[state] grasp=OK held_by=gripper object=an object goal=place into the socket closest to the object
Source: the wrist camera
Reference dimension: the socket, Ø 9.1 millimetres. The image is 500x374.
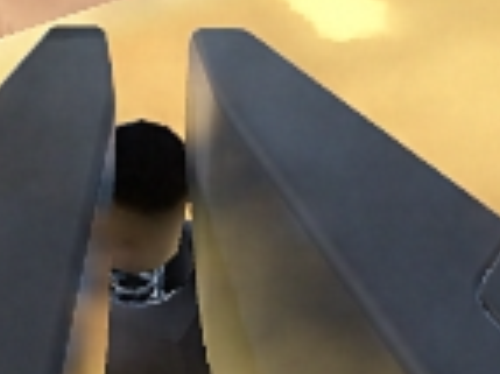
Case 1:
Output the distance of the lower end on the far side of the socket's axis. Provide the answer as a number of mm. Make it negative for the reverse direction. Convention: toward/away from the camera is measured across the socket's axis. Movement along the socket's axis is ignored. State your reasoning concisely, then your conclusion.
Lower end at (133, 229), socket at (134, 255)
Gap along the axis ≈ 3.0 mm
Pushed straight in, it lands at (134, 253)
Its miss has a component of 2.1 px to the far side
Scale that way ≈ 9.89 px/mm
Offset = 2.1 / 9.89 = 0.2 mm
Answer: 0.2
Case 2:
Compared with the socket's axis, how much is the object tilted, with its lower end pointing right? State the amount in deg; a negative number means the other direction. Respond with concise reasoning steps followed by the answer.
Lower end at (133, 229)
10 mm back along its center line: (141, 178)
If it were straight, that would be at (129, 141)
The difference has a component of 10.4 px right
At about 13.08 px/mm, that's 10.4 / 13.08 = 0.8 mm
Its top leans asin(0.8 / 10) = 5° that way, so its lower end points left
Answer: -5
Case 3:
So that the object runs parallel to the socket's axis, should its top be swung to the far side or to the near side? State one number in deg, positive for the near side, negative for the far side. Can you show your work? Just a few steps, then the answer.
Lower end at (133, 229)
10 mm back along its center line: (141, 178)
If it were straight, that would be at (129, 141)
The difference has a component of 32.0 px to the near side
At about 9.89 px/mm, that's 32.0 / 9.89 = 3.2 mm
Its top leans asin(3.2 / 10) = 19° that way, so its lower end points to the far side
Answer: -19
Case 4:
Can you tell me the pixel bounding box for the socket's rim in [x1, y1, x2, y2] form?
[79, 211, 189, 302]
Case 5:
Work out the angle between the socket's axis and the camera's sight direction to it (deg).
39°
